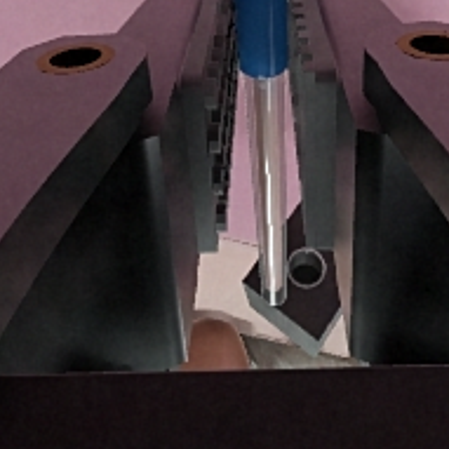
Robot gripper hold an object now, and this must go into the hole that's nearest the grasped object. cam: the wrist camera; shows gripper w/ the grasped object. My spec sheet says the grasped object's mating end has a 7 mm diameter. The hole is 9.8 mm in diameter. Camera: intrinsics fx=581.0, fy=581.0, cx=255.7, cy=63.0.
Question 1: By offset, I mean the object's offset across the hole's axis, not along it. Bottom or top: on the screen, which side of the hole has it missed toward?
bottom
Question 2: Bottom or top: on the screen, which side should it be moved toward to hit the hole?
top
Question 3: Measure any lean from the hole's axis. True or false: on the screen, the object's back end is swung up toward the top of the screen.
True
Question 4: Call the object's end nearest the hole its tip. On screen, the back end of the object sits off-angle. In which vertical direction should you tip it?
Down
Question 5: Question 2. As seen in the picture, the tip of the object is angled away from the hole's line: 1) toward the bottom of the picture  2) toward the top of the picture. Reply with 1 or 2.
1
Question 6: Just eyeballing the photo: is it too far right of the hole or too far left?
It's too far left.
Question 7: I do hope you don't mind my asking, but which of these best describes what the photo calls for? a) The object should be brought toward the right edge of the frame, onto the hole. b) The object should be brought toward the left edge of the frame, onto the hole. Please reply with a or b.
a
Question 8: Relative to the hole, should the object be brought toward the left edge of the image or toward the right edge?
It should be brought toward the right edge.
